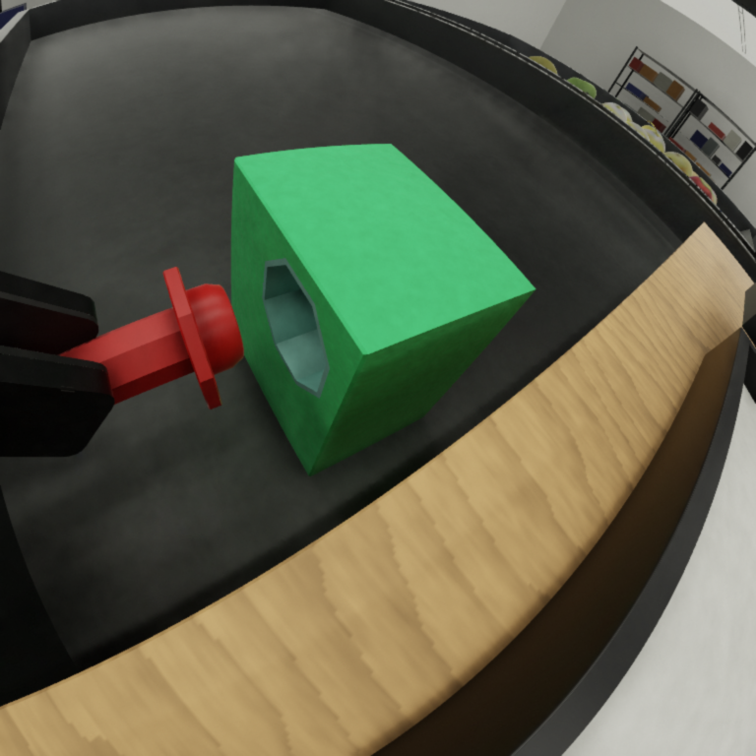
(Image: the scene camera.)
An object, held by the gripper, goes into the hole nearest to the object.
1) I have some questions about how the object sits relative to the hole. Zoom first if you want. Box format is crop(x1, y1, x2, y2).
crop(10, 100, 440, 530)
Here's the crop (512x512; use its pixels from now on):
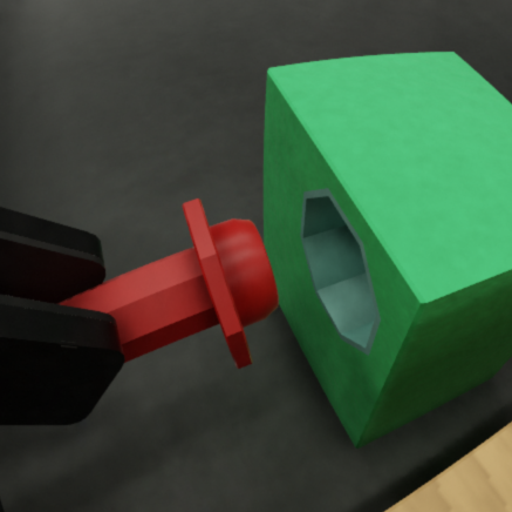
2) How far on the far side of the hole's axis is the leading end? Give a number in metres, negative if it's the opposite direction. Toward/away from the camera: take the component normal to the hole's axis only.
-0.007
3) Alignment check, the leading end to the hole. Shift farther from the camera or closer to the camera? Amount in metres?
Farther, 0.007 m
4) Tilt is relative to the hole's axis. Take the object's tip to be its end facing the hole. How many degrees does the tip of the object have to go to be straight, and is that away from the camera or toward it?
4°, away from the camera
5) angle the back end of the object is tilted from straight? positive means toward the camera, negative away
-4°
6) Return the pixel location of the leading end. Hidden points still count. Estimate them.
[263, 263]
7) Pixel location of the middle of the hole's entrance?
[334, 271]
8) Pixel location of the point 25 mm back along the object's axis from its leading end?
[129, 315]
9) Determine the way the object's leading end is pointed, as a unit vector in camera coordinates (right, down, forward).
[0.84, -0.36, 0.42]
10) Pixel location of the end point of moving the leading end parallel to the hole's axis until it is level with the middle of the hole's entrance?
[337, 239]
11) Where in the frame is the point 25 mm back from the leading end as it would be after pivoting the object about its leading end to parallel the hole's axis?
[127, 314]
